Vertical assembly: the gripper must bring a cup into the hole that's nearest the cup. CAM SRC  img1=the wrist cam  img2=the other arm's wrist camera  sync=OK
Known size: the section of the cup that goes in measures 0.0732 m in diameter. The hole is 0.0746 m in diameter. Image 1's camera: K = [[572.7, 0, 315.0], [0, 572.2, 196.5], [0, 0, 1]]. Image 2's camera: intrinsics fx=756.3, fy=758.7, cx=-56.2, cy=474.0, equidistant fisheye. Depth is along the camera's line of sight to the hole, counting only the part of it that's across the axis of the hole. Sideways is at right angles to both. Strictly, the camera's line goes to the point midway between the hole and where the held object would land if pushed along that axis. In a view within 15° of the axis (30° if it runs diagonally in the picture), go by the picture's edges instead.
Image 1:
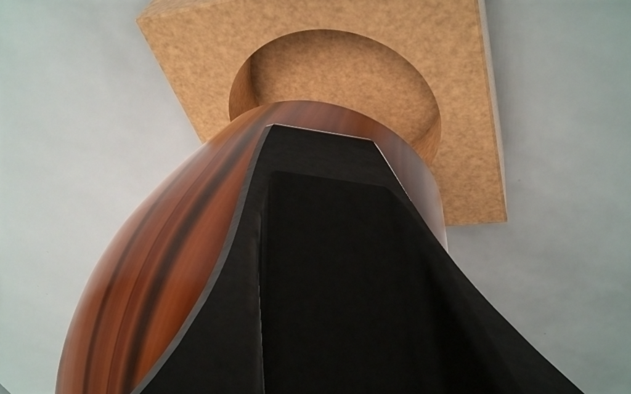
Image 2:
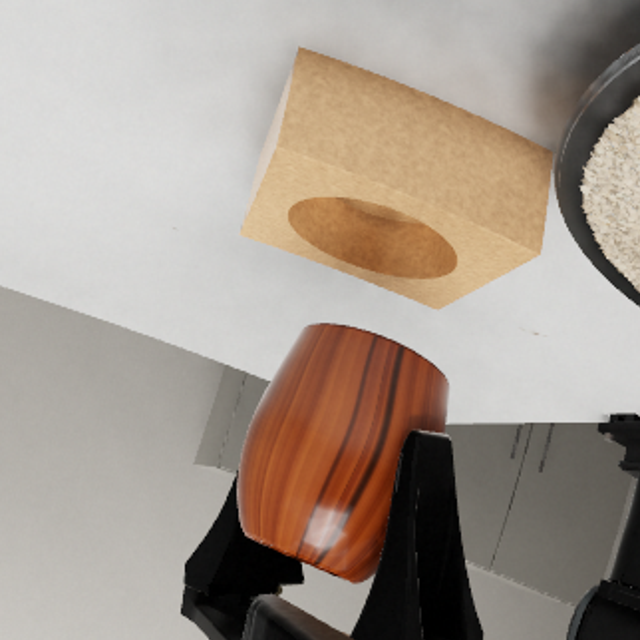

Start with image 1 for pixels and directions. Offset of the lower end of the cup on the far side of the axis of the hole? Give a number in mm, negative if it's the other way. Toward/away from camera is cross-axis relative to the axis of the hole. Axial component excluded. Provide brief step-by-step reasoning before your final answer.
Image 1: leading end at [321, 200], hole at [331, 128]
Image 2: leading end at [375, 360], hole at [372, 240]
Let g be the gap along the axis, d the offset away from image 1's camera, and s the offset to the right in image 1
s ≈ 3.1 mm
In image 1 it looks 19.1 mm out along the axis: 0.62 g + 0.79 d - 0.01 s = 19.1
In image 2 it looks 43.7 mm out along the axis: 0.93 g + 0.27 d + 0.24 s = 43.7
Solving: g = 50.7 mm, d = -15.6 mm
Answer: -15.6
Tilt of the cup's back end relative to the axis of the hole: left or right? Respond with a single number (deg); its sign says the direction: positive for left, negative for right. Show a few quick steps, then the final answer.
Leading end at [321, 200]
10 mm back along its center line: [311, 226]
If it were straight, that would be at [314, 227]
The difference has a component of 3.3 px left
At about 3.93 px/mm, that's 3.3 / 3.93 = 0.8 mm
Its back end leans asin(0.8 / 10) = 5° that way, so its leading end points right
Answer: 5
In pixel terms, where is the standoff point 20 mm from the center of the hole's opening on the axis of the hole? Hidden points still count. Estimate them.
[321, 165]
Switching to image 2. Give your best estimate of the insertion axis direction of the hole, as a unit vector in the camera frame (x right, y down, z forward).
[0.32, -0.94, -0.09]
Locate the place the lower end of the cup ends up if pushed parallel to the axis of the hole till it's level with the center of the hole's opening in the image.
[403, 241]
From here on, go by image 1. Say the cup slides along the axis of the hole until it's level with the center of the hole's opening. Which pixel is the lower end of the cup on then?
[350, 94]
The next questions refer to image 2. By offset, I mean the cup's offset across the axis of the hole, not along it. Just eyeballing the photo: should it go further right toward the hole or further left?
It should go further left.
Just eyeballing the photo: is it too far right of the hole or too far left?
It's too far right.
